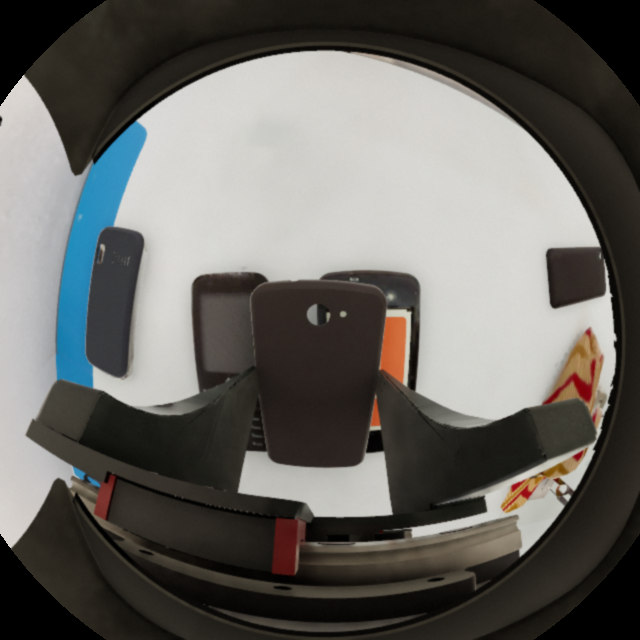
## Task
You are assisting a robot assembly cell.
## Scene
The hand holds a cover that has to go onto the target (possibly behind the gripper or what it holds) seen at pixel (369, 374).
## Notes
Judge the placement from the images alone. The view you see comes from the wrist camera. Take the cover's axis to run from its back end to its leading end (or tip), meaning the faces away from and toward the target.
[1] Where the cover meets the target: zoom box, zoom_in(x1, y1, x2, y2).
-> zoom_in(190, 240, 480, 530)
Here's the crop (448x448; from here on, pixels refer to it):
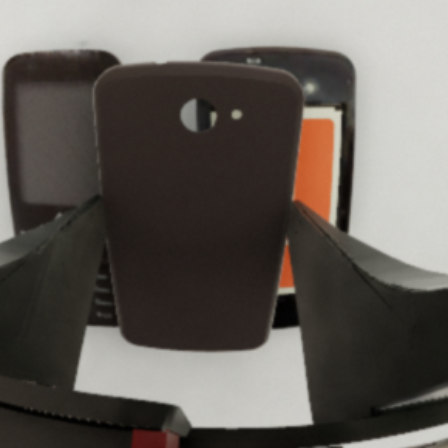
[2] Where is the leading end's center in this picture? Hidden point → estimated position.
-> (196, 234)
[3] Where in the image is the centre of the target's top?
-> (276, 207)
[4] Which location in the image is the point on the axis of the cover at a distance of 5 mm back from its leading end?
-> (195, 242)
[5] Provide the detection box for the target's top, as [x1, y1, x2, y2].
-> [210, 103, 343, 298]
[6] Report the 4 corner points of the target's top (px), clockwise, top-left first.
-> (210, 105), (343, 103), (330, 291), (212, 298)
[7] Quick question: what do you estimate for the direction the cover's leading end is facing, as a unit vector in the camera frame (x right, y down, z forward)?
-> [0.03, -0.35, 0.94]
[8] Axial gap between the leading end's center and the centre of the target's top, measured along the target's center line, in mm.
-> 17.8 mm
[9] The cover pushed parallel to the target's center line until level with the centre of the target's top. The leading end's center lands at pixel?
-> (197, 218)
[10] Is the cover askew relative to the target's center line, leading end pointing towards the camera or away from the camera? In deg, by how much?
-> Towards, 12 deg
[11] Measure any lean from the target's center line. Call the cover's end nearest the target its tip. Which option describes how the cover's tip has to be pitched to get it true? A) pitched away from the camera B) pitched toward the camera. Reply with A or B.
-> A
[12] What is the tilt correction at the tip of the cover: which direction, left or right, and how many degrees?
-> Left, 4°
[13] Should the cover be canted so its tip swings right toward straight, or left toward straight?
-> Left
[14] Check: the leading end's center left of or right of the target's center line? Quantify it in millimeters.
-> Left, 34.0 mm
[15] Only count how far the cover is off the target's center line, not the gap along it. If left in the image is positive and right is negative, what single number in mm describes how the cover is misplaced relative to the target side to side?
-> +34.0 mm
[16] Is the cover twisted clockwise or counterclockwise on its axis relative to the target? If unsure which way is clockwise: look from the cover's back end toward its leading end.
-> Clockwise
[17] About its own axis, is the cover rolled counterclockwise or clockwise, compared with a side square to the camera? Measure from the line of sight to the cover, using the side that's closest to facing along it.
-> Counterclockwise
